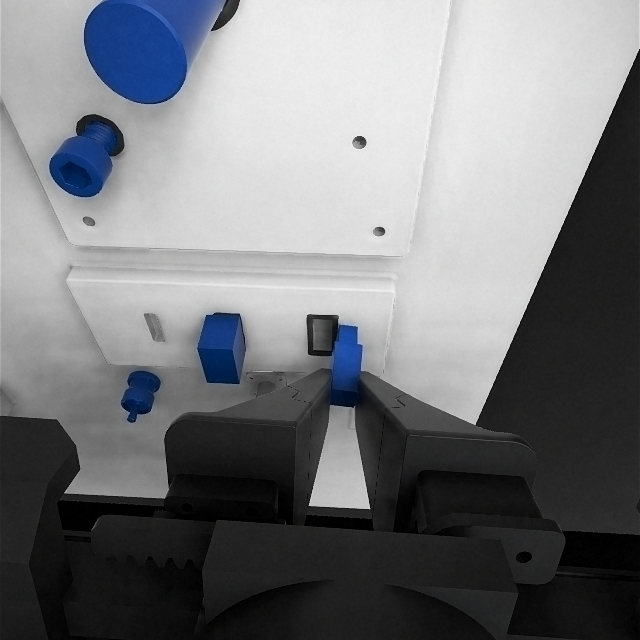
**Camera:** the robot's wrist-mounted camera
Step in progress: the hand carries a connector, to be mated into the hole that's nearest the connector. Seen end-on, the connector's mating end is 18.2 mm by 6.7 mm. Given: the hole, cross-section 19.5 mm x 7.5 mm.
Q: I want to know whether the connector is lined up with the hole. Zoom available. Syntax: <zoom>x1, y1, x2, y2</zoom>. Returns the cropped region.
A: <zoom>290, 260, 420, 390</zoom>
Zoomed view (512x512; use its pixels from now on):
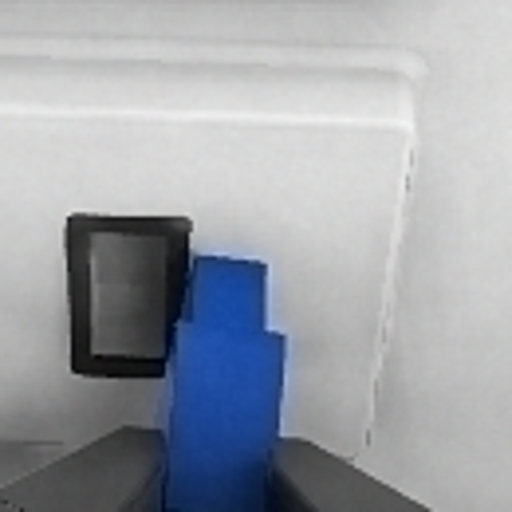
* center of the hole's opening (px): (127, 300)
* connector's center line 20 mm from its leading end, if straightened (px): (209, 494)
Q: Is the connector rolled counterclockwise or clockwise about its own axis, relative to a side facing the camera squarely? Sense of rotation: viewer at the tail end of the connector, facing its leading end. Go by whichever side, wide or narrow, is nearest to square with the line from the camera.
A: clockwise
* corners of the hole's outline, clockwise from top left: (87, 232), (168, 235), (164, 364), (90, 361)
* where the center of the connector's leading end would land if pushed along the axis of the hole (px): (215, 302)
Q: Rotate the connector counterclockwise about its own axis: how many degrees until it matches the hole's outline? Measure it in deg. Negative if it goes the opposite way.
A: 7.2
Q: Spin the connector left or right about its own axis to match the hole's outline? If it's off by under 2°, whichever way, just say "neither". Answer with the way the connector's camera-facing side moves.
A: left
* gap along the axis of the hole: 2 mm
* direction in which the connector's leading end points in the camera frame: [0.05, -0.73, 0.68]
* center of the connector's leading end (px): (214, 321)
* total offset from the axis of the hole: 8 mm
